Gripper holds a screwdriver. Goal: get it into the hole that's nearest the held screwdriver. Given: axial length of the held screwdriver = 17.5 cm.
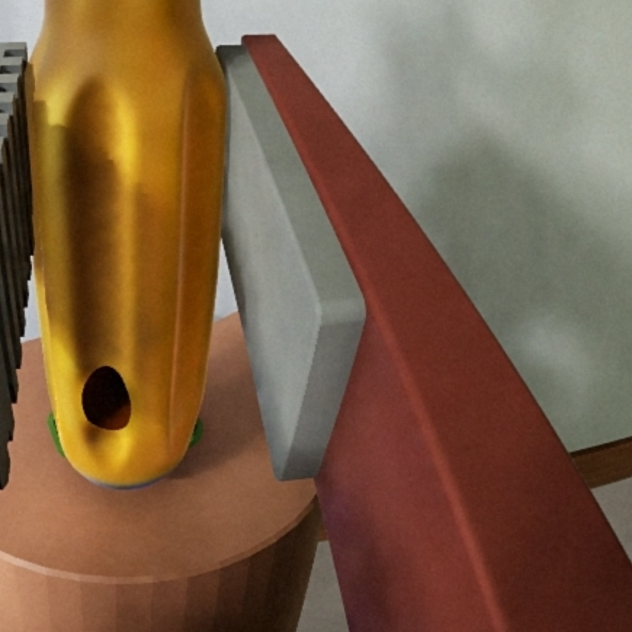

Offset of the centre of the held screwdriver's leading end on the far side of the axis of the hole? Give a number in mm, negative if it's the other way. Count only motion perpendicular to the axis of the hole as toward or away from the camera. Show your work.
Leading end at (125, 460), hole at (124, 424)
Gap along the axis ≈ 2.9 mm
Pushed straight in, it lands at (125, 475)
Its miss has a component of 51.3 px towards the camera
Scale that way ≈ 4.19 px/mm
Offset = 51.3 / 4.19 = 12.2 mm
Final answer: -12.2

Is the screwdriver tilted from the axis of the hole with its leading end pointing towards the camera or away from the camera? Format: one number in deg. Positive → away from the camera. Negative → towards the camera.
+7

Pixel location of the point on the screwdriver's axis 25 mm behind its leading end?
(125, 315)

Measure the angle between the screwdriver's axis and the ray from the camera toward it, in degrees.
43

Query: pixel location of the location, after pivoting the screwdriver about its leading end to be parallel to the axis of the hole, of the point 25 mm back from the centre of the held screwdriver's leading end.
(124, 301)

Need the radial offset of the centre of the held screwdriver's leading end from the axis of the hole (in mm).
12.2
